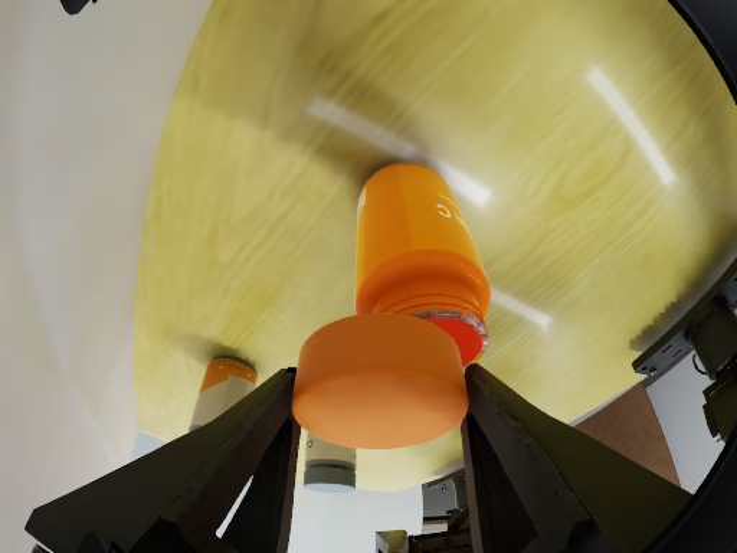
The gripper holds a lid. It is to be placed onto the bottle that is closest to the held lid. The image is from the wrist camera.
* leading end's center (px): [379, 367]
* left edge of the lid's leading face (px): [302, 371]
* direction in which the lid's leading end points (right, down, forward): [0.01, -0.64, 0.77]
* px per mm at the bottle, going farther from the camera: 1.7
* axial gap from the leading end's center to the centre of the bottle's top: 7.3 mm
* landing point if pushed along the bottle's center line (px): [379, 348]
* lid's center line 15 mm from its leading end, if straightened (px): [380, 411]
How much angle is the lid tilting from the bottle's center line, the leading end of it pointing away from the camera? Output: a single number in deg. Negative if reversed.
3
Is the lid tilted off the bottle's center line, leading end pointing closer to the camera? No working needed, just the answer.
no
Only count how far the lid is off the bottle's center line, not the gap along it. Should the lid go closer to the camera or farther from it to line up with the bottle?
Farther
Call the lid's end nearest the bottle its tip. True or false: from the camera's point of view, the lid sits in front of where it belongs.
True
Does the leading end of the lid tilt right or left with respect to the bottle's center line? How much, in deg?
0 deg
